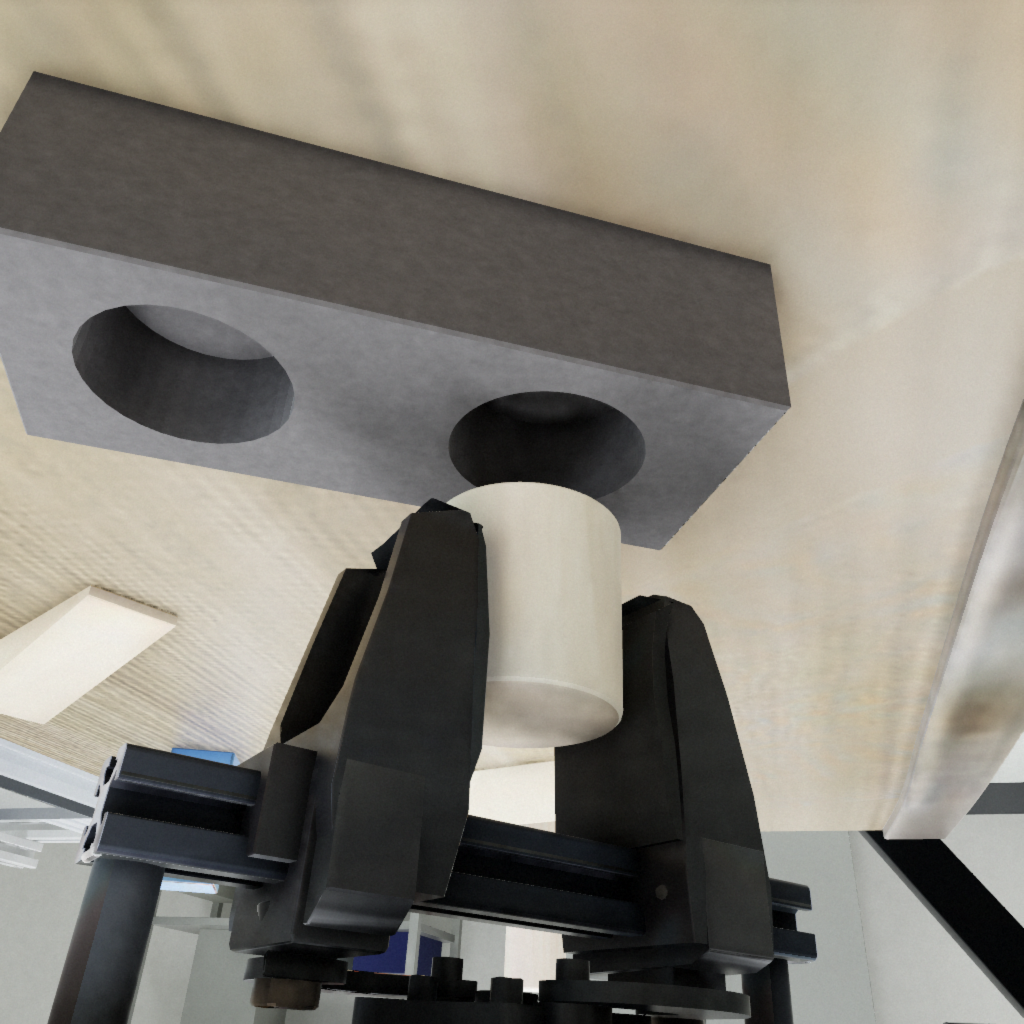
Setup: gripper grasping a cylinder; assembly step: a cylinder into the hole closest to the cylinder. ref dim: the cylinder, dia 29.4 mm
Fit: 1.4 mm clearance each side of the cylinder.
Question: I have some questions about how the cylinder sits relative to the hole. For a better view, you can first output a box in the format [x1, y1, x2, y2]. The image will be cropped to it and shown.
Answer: [290, 350, 770, 830]
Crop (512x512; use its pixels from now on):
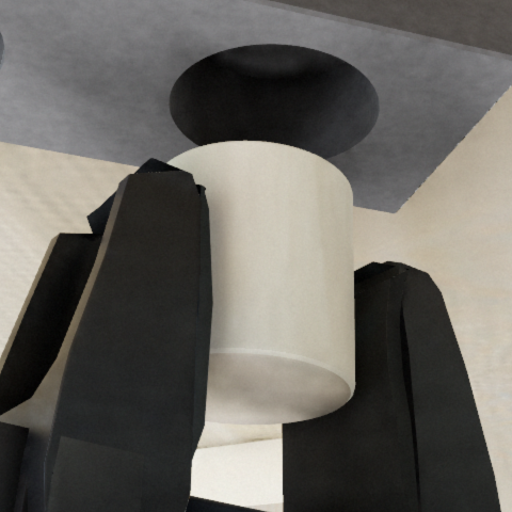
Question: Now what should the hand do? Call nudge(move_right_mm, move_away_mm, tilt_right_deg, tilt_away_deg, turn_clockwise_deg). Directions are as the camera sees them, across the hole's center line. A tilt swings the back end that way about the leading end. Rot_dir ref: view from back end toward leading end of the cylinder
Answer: nudge(2.7, -1.5, 0, 0, 0)
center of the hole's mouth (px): (273, 110)
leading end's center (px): (252, 194)
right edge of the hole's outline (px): (378, 114)
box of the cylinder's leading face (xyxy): [152, 138, 352, 240]
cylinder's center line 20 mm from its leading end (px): (245, 321)
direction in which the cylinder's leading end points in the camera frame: [0.05, -0.85, 0.52]
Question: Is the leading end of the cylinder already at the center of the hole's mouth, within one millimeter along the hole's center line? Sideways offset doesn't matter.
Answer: no
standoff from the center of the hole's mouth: 14 mm
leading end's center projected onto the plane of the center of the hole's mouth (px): (255, 115)
